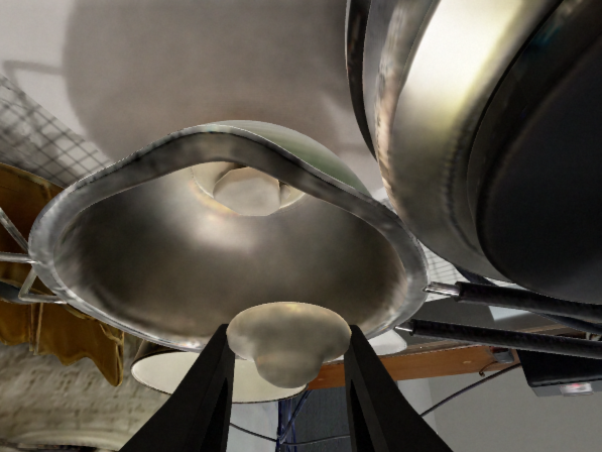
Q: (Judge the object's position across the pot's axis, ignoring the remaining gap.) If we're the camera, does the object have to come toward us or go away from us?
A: away from us
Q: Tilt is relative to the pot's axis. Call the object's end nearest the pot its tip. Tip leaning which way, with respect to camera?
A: Away from the camera.
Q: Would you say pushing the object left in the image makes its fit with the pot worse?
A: No
